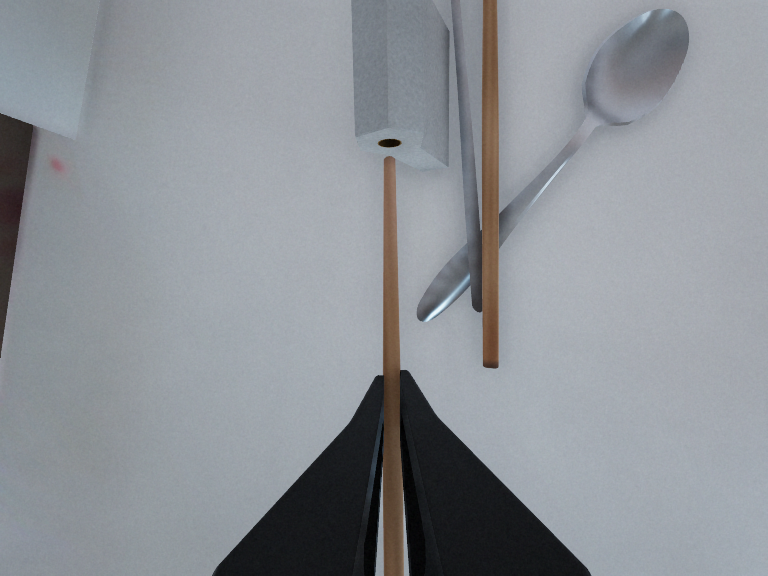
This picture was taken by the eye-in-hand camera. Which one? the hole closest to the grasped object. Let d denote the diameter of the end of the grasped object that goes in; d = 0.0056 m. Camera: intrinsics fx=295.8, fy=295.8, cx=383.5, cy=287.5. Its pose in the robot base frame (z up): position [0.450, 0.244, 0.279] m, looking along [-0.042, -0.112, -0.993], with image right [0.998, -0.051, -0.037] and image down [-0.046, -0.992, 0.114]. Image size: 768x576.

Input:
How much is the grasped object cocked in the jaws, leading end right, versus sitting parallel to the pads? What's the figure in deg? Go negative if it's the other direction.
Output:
-1
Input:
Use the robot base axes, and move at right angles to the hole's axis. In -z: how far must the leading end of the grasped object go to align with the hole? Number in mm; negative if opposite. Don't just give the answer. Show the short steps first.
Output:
Move right ≈ 0.1 mm, along [1.00, -0.03, -0.01]
Move away from the camera ≈ -0.3 mm, along [-0.01, 0.00, -1.00]
z: 0.1 × -0.01 + -0.3 × -1.0 = 0.3 mm
Answer: -0.3
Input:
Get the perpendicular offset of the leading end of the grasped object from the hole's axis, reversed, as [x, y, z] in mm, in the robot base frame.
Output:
[0.2, 0.0, 0.3]
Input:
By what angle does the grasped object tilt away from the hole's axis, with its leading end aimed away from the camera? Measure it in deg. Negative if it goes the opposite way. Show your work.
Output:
If it were straight, the grasped object would be seen about 73° from end-on
It's seen about 66° from end-on
Its back end leans 73 - 66 = 7° toward the camera, so its leading end points away from the camera
Answer: 7
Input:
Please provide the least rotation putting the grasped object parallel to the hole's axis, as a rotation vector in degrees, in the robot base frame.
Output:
[7, 0, 0]
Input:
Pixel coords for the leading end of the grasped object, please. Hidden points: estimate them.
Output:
[389, 158]
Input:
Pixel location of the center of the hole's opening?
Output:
[389, 143]
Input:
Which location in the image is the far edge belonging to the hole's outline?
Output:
[389, 147]
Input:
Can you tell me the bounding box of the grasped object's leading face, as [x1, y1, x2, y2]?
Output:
[383, 155, 395, 160]
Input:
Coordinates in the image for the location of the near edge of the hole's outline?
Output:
[389, 139]
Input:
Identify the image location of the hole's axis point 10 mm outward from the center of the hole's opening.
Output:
[390, 170]
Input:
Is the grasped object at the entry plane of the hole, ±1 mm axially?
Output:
no
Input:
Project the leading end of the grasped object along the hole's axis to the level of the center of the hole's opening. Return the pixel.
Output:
[389, 143]
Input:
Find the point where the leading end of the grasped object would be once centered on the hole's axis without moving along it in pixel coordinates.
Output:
[389, 157]
